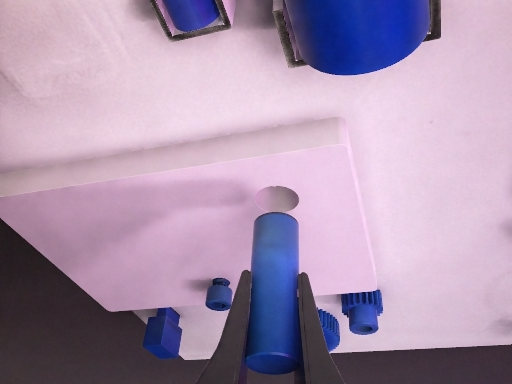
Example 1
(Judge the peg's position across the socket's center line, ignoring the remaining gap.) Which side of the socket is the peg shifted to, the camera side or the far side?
The camera side, 7.1 mm.

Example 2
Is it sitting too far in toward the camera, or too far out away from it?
Too far in toward the camera

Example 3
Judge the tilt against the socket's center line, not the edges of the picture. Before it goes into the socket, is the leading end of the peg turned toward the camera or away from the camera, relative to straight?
away
